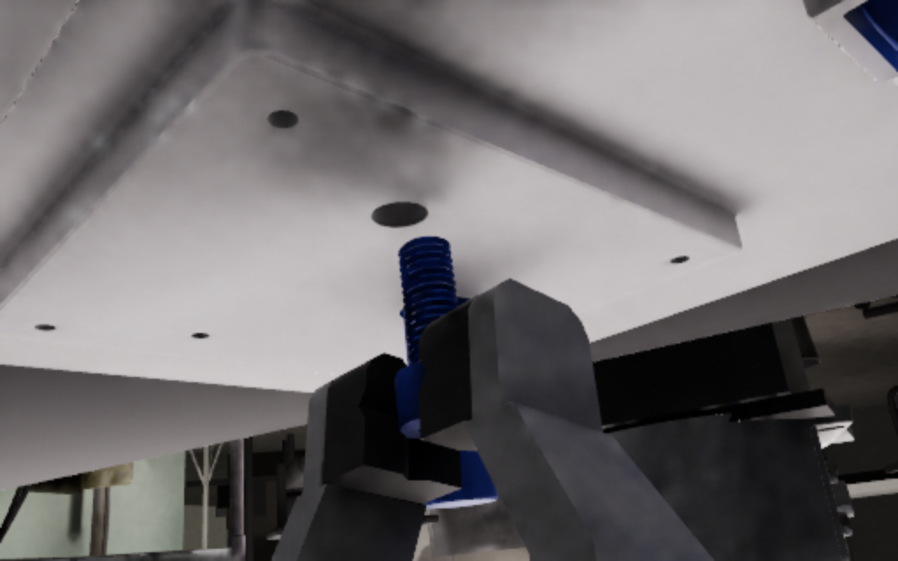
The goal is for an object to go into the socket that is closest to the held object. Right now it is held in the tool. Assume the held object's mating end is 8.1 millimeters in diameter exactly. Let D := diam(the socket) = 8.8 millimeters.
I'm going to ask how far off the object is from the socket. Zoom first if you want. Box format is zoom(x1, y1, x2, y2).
zoom(300, 140, 520, 360)
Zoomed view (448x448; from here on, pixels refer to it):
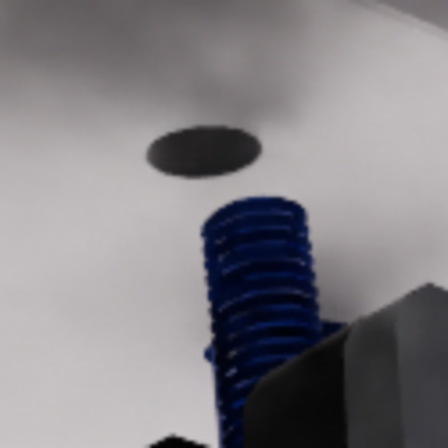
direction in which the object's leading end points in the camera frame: [-0.12, -0.89, 0.44]
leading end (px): (253, 220)
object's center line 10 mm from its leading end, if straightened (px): (265, 345)
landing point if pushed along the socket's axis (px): (246, 139)
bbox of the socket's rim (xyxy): [146, 128, 261, 178]
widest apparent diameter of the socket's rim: 115 px
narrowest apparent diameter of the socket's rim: 50 px
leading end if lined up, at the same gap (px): (210, 233)

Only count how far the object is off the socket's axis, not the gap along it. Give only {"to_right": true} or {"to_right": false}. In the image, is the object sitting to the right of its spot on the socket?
{"to_right": true}

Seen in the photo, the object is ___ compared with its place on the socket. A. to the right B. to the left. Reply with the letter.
A

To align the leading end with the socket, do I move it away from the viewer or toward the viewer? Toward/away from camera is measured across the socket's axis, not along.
away
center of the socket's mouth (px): (204, 154)
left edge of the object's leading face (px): (200, 225)

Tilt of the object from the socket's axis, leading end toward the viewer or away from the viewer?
away
